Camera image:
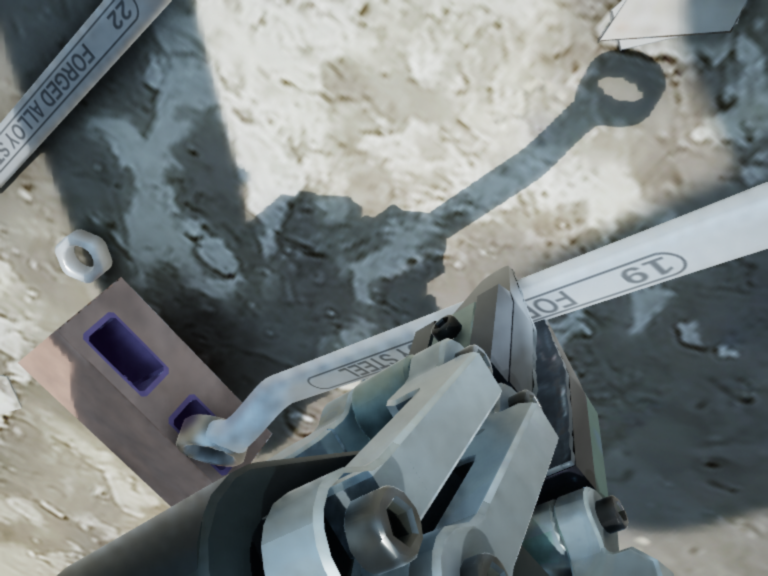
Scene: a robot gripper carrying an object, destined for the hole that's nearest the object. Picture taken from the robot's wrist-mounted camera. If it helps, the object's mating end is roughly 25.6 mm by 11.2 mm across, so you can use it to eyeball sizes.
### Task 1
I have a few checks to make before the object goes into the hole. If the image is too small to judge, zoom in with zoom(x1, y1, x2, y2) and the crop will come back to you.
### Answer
zoom(100, 290, 350, 540)
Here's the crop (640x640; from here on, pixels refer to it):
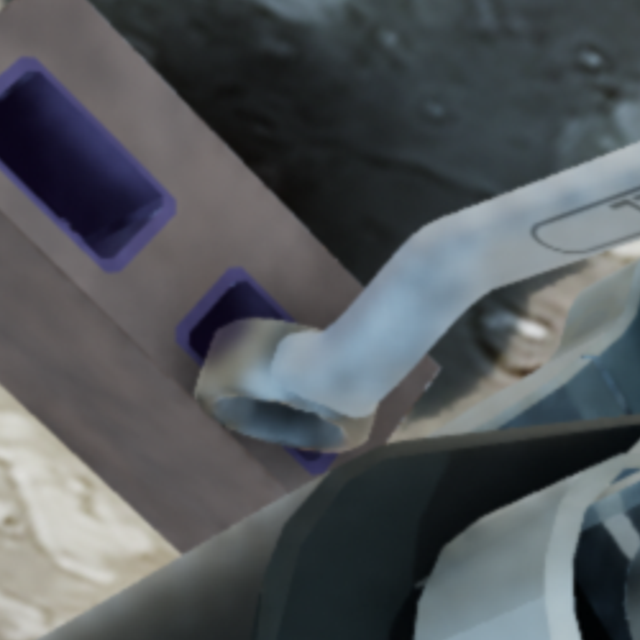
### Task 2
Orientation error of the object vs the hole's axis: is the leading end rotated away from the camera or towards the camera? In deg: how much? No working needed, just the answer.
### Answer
0.3° towards
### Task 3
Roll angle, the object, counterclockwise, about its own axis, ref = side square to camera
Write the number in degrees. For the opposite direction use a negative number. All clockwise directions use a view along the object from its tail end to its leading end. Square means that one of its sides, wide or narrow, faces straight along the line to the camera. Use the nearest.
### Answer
-36.0
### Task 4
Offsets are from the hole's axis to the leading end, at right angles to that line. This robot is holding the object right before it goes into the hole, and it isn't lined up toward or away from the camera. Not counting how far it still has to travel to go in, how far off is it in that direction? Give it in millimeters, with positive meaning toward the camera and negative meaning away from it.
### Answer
+5.7 mm
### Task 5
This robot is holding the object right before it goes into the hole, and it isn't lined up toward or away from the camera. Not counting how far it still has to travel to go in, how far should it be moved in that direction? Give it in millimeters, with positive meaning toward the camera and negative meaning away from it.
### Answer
-5.7 mm
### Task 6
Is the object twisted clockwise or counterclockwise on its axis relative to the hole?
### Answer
Counterclockwise
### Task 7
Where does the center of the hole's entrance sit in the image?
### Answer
(276, 370)
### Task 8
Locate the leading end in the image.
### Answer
(250, 398)
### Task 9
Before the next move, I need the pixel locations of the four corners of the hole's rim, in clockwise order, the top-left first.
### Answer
(241, 274), (364, 399), (312, 467), (182, 340)
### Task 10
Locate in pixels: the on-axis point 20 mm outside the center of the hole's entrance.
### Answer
(341, 348)
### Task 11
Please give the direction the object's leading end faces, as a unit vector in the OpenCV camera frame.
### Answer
[-0.66, 0.31, 0.68]
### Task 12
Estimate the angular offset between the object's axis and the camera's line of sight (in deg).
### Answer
27.7
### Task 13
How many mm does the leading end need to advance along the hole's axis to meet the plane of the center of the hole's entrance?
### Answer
0.6 mm
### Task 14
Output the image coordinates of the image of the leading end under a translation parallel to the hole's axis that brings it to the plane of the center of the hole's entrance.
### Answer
(248, 399)
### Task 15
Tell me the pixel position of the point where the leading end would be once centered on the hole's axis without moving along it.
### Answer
(278, 369)
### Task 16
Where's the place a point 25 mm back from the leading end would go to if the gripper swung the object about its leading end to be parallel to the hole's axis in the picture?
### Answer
(332, 372)
